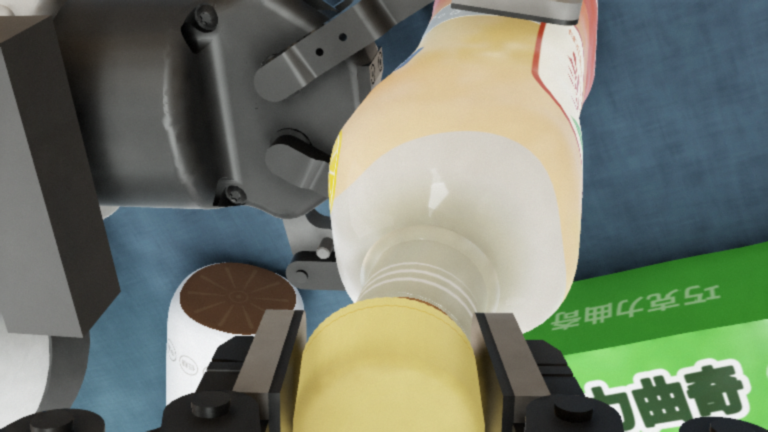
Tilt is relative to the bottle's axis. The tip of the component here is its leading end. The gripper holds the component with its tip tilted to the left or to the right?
The tip is tilted to the left.
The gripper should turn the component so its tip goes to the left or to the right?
So the tip goes to the right.
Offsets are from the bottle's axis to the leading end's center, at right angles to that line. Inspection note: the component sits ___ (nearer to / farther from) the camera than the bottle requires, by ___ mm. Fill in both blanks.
Nearer to, 7.2 mm
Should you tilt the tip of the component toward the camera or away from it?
toward
